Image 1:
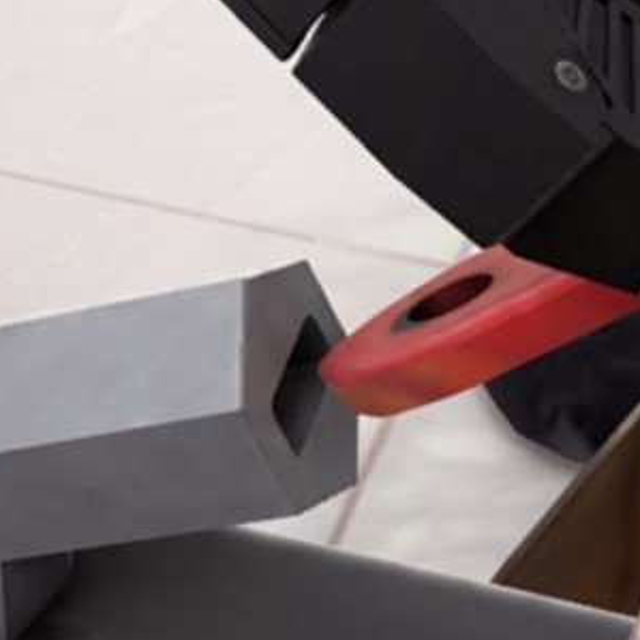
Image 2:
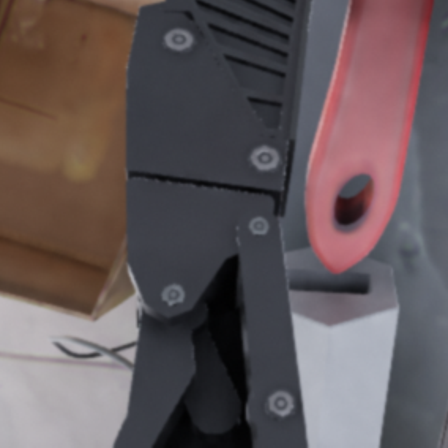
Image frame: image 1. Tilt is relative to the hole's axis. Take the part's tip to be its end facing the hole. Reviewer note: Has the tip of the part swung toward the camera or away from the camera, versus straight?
The tip has swung 12° away from the camera.

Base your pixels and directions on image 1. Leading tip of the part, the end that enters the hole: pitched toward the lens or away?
Away

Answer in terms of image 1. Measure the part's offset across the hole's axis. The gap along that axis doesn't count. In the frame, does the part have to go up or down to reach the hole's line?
It has to go up in the frame.

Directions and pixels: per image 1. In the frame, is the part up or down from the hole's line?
It's down from the line in the frame.

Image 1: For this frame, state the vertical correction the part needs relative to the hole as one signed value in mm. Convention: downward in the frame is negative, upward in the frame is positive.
+1 mm

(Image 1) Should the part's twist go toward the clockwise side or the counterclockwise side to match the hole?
counterclockwise

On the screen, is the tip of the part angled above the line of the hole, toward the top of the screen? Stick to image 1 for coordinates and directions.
No

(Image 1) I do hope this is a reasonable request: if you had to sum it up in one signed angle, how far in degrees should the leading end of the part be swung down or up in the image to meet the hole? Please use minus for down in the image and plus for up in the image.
+12°

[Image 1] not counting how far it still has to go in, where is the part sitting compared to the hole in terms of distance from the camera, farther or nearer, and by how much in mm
nearer, 1 mm

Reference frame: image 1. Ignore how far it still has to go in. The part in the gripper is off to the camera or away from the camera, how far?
To the camera, 1 mm.

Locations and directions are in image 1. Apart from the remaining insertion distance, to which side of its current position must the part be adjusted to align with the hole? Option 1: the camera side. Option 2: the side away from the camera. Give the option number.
2
